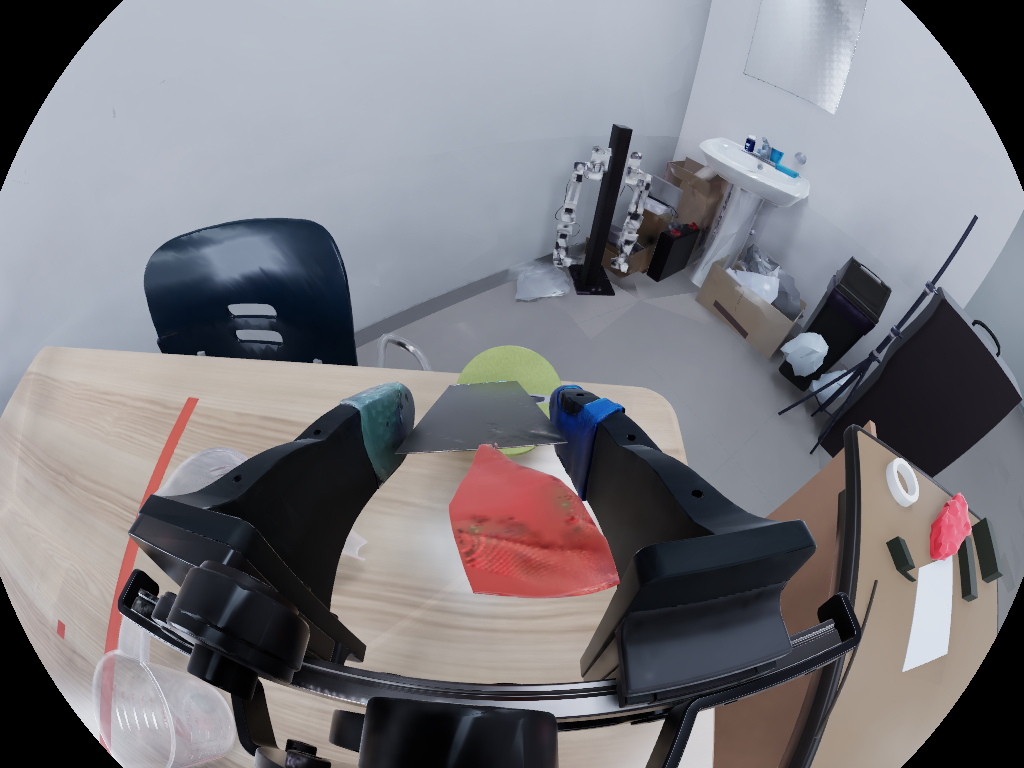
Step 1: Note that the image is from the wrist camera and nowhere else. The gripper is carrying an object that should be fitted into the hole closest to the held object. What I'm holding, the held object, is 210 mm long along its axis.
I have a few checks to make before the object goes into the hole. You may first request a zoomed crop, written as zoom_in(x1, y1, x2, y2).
zoom_in(370, 290, 570, 490)
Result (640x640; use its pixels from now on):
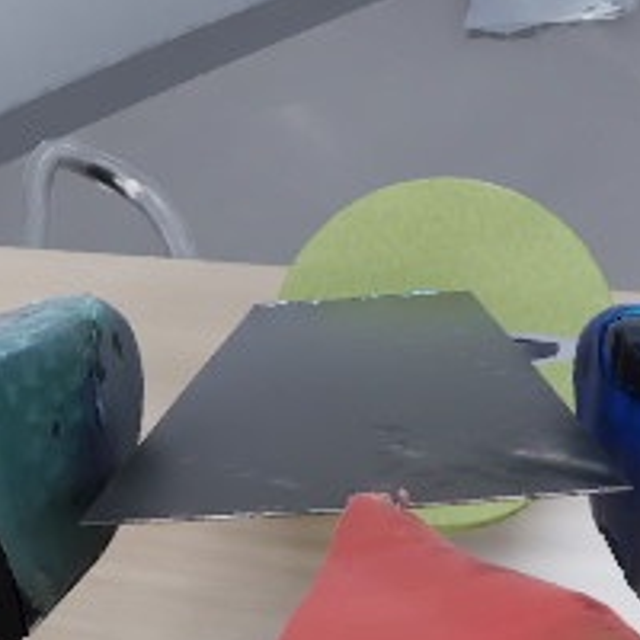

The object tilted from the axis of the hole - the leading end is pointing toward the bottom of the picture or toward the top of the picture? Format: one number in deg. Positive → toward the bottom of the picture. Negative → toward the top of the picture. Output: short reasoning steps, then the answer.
Leading end at (361, 298)
50 mm back along its center line: (367, 330)
If it were straight, that would be at (360, 325)
The difference has a component of 4.9 px toward the bottom of the picture
At about 6.22 px/mm, that's 4.9 / 6.22 = 0.8 mm
Its tail end leans asin(0.8 / 50) = 1° that way, so its leading end points toward the top of the picture
Answer: -1

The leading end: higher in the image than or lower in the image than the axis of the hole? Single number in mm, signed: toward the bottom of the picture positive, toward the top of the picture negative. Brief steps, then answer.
Leading end at (361, 298), hole at (445, 355)
Gap along the axis ≈ 16.4 mm
Pushed straight in, it lands at (362, 292)
Its miss has a component of 64.3 px toward the top of the picture
Scale that way ≈ 4.62 px/mm
Offset = 64.3 / 4.62 = 13.9 mm
Answer: -13.9

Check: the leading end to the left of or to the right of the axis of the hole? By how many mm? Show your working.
Leading end at (361, 298), hole at (445, 355)
Gap along the axis ≈ 16.4 mm
Pushed straight in, it lands at (362, 292)
Its miss has a component of 83.4 px to the left
Scale that way ≈ 4.64 px/mm
Offset = 83.4 / 4.64 = 18.0 mm
Answer: left, 18.0 mm

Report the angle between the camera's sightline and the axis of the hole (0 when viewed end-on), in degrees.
9°

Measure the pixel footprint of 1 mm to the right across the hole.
4.6

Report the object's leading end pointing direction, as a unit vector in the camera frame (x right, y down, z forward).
[-0.09, -0.10, 0.99]
